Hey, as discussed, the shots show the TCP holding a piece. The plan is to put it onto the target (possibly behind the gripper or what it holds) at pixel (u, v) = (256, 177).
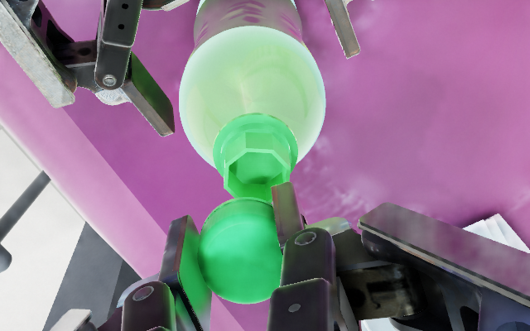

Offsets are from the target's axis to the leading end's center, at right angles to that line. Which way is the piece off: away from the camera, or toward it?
away
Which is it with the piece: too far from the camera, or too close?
Too far from the camera, 9 mm.
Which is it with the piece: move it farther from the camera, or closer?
Move it closer to the camera, 9 mm.
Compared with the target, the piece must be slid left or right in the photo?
Right
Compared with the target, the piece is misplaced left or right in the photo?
Left
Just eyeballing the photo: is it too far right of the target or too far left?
It's too far left.
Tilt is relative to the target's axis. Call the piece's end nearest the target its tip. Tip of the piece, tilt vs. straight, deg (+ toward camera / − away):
-14.3°
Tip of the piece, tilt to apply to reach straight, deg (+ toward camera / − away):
14.3°
